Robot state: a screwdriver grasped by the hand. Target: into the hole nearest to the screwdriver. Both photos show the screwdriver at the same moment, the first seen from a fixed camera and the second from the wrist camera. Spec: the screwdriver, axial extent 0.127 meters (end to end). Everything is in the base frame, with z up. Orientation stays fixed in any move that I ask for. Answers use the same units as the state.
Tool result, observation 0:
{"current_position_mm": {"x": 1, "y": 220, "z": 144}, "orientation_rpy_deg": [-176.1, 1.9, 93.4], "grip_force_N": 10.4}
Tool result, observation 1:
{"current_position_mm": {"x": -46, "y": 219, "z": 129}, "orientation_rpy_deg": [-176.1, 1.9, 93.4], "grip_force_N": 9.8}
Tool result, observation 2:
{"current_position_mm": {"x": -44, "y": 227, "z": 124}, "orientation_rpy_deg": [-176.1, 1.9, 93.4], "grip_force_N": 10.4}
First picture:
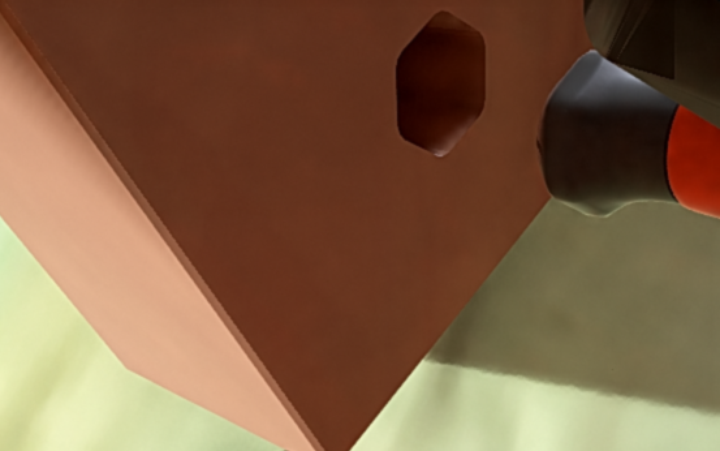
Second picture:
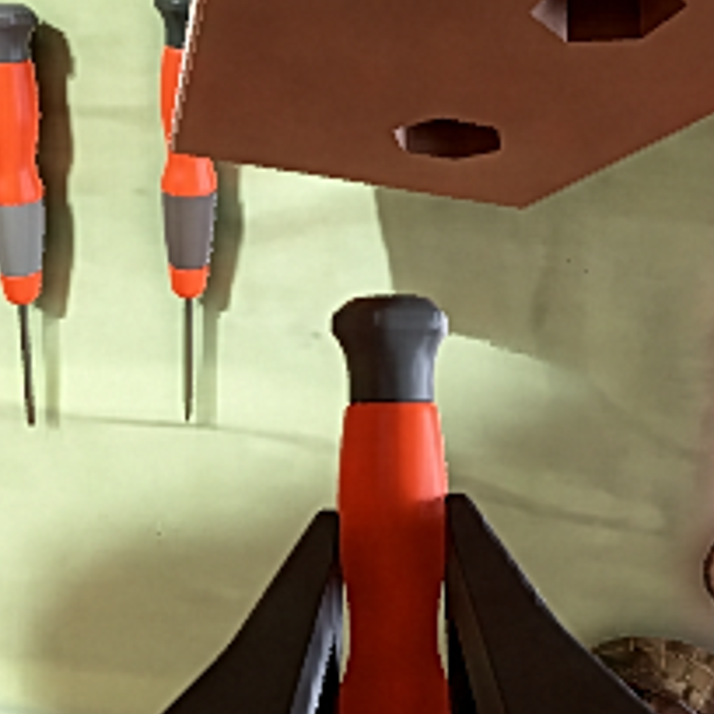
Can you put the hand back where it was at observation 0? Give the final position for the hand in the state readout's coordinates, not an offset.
{"x": 1, "y": 220, "z": 144}
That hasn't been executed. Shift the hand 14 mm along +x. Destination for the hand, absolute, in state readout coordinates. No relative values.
{"x": -30, "y": 227, "z": 124}
